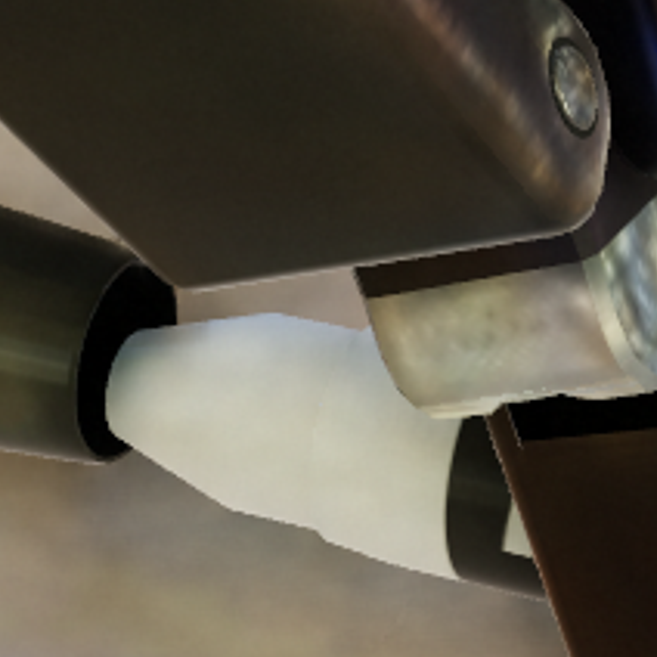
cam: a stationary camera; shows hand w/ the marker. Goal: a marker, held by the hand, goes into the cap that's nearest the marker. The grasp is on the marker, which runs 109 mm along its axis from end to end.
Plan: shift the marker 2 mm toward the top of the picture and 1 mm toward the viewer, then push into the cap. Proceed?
Yes. It's already straight, so go ahead.
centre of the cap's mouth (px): (126, 359)
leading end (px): (132, 384)
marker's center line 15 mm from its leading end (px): (318, 425)
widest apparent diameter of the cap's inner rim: 201 px
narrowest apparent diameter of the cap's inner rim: 89 px
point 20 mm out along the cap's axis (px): (375, 418)
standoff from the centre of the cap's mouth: 1 mm
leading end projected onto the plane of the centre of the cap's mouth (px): (126, 382)
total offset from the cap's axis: 2 mm
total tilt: 1°
